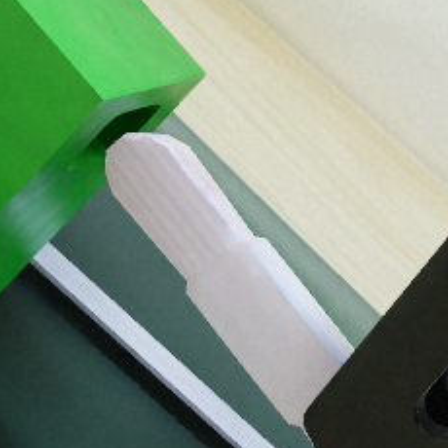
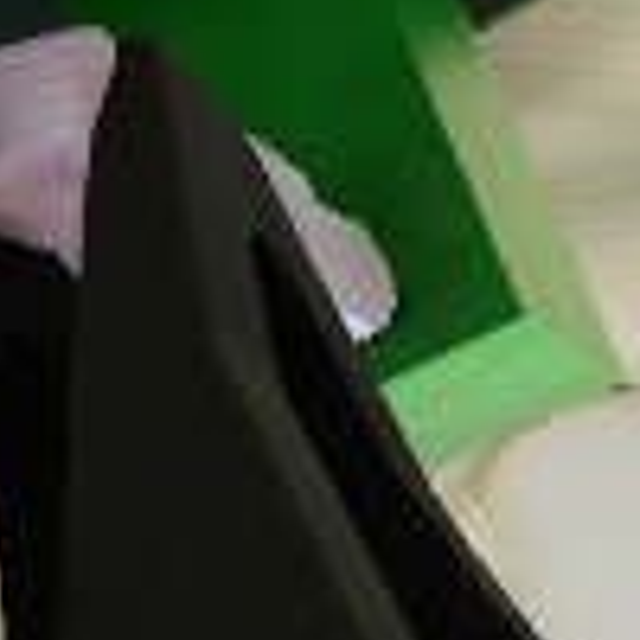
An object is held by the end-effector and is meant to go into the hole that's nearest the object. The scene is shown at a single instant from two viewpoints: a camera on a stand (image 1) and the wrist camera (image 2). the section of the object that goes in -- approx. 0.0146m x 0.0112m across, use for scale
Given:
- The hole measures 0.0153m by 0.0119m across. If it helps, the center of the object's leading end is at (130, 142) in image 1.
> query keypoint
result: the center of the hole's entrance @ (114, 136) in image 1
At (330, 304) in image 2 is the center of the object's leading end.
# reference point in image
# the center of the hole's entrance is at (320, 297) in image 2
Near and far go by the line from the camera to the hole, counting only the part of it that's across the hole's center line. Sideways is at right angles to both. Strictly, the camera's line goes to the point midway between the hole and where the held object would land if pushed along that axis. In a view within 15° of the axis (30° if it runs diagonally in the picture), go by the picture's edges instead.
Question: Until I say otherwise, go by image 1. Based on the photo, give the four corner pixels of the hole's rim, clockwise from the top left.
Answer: (116, 114), (166, 101), (113, 158), (61, 173)

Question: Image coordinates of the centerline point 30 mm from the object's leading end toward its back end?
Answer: (267, 317)

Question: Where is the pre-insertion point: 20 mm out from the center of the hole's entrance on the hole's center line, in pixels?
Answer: (210, 247)

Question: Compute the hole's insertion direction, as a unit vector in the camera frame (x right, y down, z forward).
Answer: [-0.65, -0.75, 0.13]

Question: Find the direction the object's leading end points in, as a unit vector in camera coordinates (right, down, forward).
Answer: [-0.61, -0.78, 0.12]

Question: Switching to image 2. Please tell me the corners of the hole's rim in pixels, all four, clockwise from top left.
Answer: (231, 276), (368, 208), (413, 319), (273, 386)

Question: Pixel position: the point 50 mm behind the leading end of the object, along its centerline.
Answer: (80, 158)

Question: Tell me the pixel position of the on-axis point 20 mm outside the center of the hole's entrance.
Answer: (239, 259)

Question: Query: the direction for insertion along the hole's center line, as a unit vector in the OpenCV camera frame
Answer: [0.34, 0.20, 0.92]

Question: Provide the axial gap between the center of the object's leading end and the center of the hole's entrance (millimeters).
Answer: 2 mm

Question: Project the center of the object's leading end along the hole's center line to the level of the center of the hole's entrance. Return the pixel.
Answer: (339, 308)

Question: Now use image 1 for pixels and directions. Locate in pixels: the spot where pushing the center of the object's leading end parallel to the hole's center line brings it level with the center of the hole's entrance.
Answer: (118, 129)

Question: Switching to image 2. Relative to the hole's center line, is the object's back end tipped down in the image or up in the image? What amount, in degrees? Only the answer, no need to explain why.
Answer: up, 2°

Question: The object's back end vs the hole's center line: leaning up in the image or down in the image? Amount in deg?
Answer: up, 2°

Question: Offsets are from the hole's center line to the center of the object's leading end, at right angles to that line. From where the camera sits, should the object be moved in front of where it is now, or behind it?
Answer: behind

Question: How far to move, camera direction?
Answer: 2 mm away from the camera.

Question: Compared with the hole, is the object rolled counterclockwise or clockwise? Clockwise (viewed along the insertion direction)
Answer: clockwise

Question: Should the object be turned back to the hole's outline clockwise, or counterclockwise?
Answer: counterclockwise

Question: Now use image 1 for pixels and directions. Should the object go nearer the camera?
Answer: No
